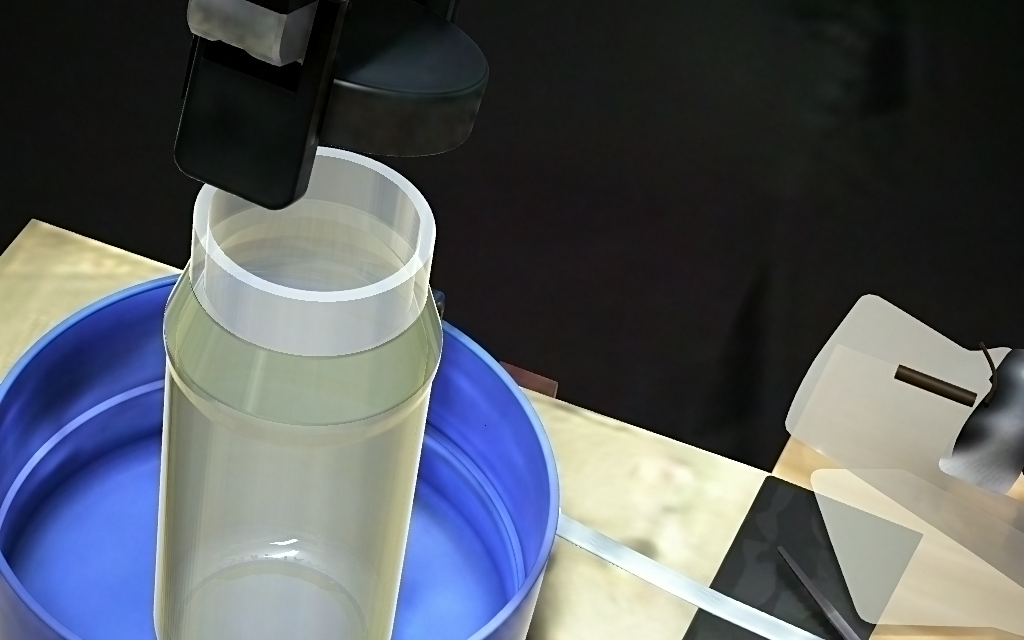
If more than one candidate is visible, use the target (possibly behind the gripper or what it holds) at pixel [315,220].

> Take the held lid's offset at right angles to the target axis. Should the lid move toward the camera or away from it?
toward
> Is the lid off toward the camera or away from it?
away
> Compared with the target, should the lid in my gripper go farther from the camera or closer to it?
It should go closer to the camera.
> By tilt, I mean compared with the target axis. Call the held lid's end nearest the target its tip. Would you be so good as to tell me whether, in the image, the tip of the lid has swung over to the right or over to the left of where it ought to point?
It has swung 10.1° over to the left.
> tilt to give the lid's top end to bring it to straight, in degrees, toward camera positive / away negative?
+14.1°
